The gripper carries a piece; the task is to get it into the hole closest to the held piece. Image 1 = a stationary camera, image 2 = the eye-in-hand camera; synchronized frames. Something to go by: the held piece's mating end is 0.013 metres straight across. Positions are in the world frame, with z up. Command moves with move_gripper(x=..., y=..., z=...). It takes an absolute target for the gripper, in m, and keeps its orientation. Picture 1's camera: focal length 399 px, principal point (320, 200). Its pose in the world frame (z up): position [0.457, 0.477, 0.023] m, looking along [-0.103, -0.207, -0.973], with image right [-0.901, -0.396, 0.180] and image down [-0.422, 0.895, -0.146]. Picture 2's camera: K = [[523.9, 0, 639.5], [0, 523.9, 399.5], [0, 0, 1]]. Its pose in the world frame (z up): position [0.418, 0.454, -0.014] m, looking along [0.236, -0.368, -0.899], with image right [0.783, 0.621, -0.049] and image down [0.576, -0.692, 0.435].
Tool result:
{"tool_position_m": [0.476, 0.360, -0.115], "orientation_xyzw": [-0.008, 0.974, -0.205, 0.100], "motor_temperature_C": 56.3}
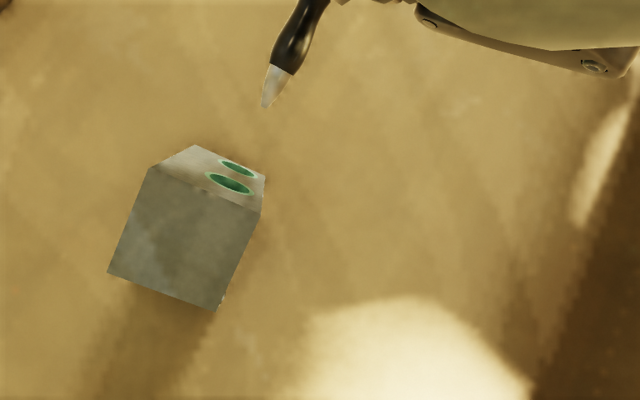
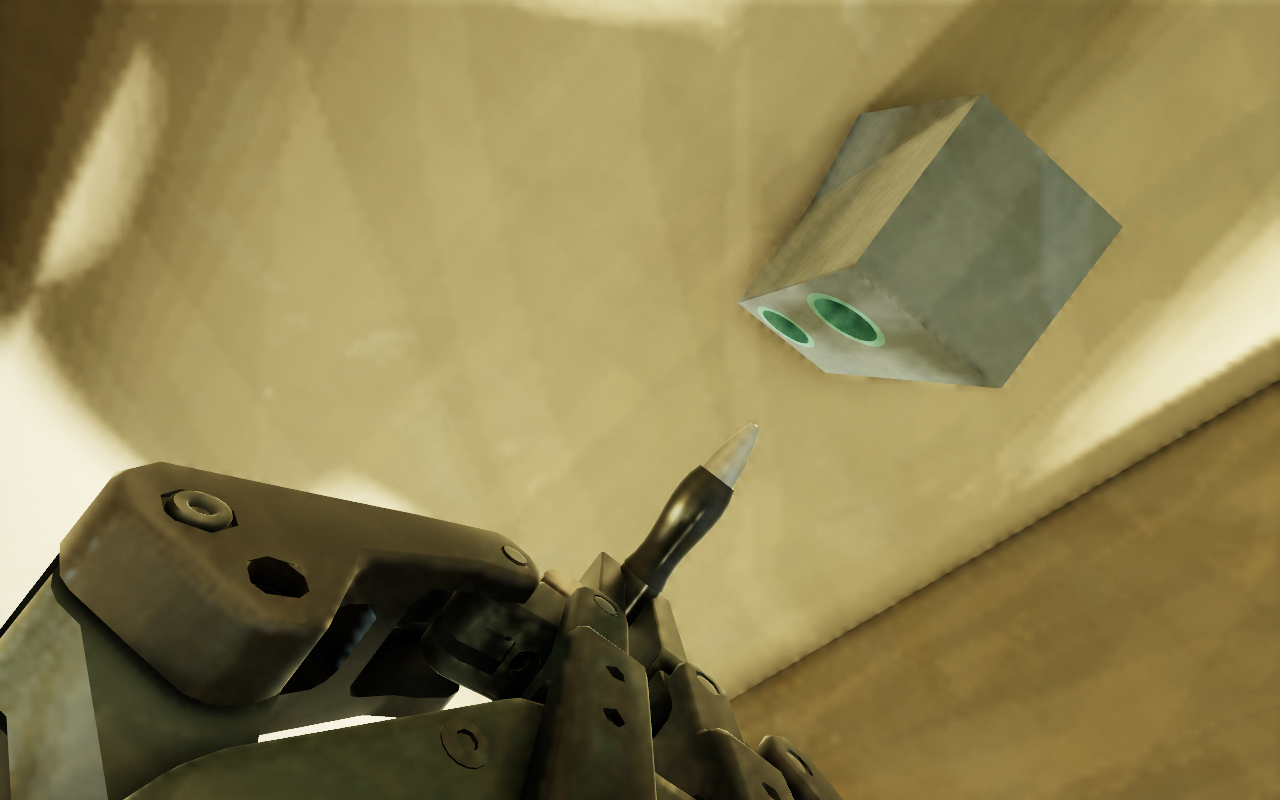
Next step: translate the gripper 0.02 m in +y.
move_gripper(x=0.476, y=0.380, z=-0.115)
